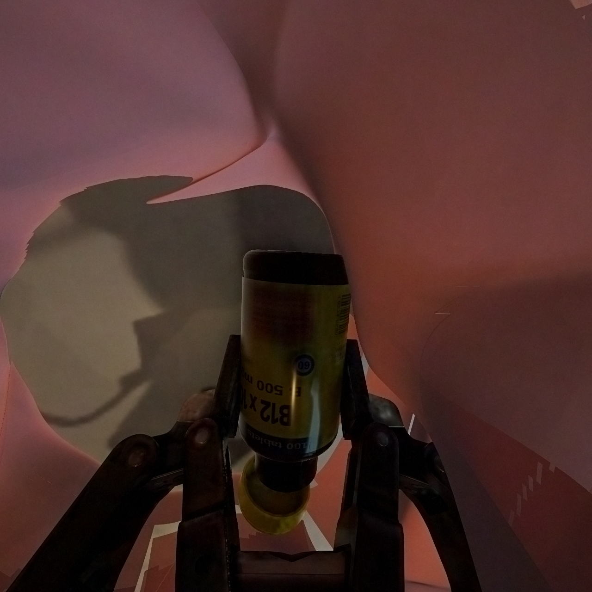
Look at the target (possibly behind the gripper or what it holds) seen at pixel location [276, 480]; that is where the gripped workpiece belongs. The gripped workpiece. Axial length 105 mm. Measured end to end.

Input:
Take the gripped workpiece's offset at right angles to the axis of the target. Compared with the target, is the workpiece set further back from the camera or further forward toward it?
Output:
Further forward
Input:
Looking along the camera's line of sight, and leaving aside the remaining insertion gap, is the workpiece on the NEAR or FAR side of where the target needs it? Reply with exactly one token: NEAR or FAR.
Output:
NEAR
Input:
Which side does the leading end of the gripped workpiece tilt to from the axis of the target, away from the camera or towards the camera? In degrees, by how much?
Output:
1.0 deg towards
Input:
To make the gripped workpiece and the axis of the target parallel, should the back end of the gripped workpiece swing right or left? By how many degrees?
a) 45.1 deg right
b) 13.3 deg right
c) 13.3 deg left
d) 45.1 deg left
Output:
b
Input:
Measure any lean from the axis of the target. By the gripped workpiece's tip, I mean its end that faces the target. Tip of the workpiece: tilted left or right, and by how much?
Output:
Right by 13.3°
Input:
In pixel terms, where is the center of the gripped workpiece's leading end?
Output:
(285, 463)
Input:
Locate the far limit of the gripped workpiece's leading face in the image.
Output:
(293, 441)
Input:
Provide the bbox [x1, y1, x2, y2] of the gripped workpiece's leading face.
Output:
[254, 441, 316, 492]
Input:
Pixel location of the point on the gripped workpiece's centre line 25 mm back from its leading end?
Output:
(288, 418)
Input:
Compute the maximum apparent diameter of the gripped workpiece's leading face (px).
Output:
62
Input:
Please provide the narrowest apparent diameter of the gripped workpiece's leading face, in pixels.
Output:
51
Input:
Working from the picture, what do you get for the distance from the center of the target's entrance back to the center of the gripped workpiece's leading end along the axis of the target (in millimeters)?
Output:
23
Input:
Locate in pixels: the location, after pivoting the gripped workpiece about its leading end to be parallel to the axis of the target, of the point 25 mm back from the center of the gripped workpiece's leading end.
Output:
(300, 422)
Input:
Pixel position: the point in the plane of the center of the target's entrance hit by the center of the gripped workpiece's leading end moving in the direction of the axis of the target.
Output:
(274, 498)
